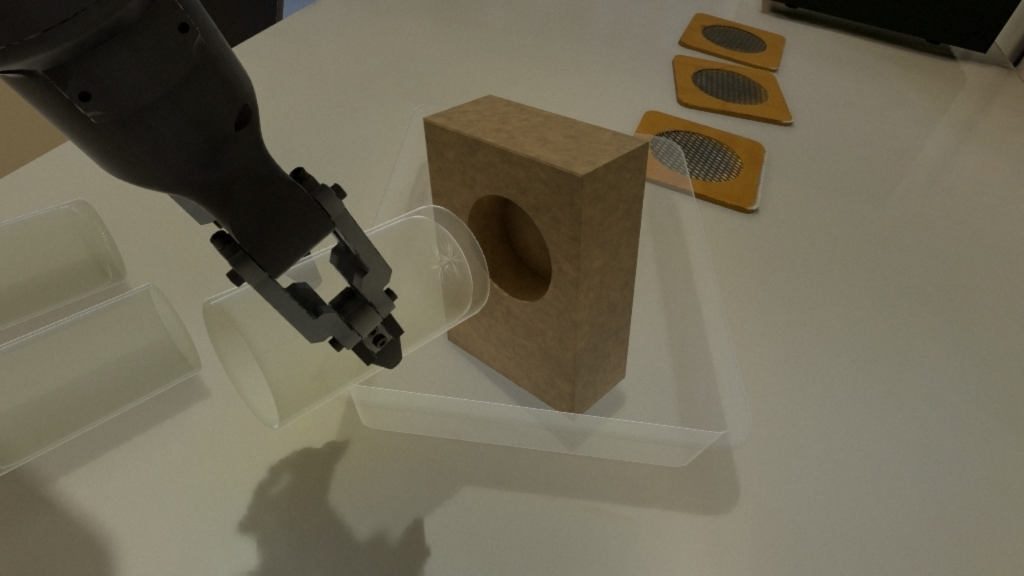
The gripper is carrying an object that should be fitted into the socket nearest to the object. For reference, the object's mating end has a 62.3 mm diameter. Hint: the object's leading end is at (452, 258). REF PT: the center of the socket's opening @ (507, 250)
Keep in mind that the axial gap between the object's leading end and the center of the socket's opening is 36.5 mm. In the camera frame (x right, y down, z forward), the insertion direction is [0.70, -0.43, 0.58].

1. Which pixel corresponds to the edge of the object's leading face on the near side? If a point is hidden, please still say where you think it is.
(480, 242)
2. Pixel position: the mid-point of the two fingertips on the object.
(356, 324)
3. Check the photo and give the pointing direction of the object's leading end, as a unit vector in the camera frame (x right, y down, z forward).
[0.70, -0.41, 0.58]
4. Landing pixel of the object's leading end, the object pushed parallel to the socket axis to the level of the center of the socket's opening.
(501, 232)
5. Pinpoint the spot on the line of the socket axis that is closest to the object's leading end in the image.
(459, 277)
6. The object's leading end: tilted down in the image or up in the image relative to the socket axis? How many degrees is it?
down, 1°
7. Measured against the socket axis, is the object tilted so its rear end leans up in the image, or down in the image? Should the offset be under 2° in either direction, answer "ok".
ok
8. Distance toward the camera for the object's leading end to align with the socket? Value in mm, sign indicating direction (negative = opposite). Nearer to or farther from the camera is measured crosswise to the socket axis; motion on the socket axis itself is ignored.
-2.9
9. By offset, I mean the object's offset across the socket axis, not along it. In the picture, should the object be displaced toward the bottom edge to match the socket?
Yes
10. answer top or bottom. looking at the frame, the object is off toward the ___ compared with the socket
top
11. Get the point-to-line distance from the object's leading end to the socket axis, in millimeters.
10.8 mm
